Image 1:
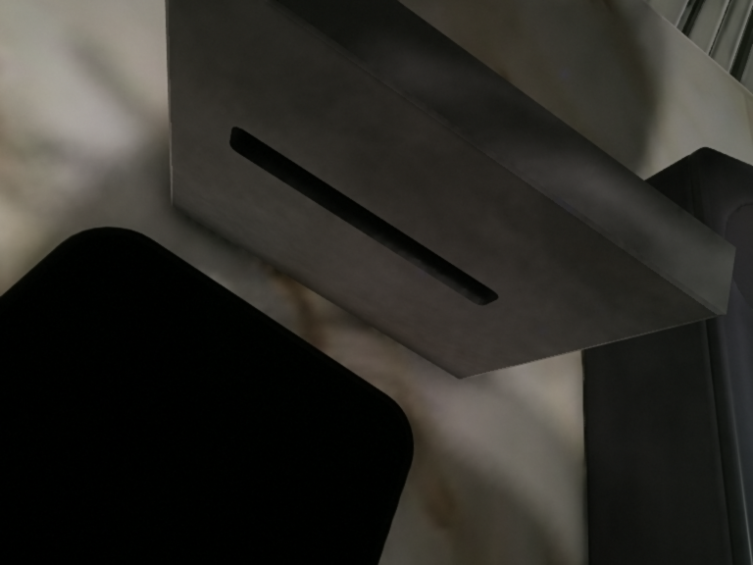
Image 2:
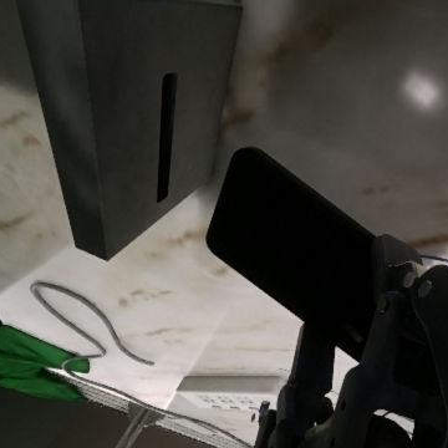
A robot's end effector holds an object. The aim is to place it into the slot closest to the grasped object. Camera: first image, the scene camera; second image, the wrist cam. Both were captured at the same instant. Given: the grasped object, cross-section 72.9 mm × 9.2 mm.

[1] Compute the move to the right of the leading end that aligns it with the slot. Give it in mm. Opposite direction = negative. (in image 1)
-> 6.6
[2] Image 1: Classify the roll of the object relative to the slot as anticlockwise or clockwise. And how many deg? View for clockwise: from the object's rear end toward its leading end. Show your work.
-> Across its leading end, its midline runs from [124, 230] to [399, 411]
Matched to the slot, that would run from [123, 236] to [404, 409]
So it's rolled about 4° clockwise
=> Clockwise, 4 deg
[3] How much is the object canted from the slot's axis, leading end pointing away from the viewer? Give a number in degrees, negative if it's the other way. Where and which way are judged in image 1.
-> 13
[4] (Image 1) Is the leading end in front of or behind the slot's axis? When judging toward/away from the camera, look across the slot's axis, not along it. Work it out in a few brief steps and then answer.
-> Image 1: leading end at [270, 326], slot at [367, 222]
Image 2: leading end at [221, 198], slot at [165, 147]
Let g be the gap along the axis, d the offset away from image 1's camera, and s the offset to the right in image 1
s ≈ -6.6 mm
In image 1 it looks 26.7 mm out along the axis: 0.86 g + 0.51 d + 0.02 s = 26.7
In image 2 it looks 10.0 mm across the axis (down is positive): -0.66 d - 0.75 s = 10.0
Solving: g = 35.7 mm, d = -7.7 mm
=> In front
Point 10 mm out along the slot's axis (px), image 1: [348, 255]
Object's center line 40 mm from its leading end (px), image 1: [138, 536]
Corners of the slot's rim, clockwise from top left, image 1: [232, 122], [502, 296], [480, 307], [228, 147]
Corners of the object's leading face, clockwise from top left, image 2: [232, 148], [244, 145], [213, 234], [202, 241]
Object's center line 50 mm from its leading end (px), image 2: [296, 254]
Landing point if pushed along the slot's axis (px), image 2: [155, 164]
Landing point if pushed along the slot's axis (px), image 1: [351, 193]
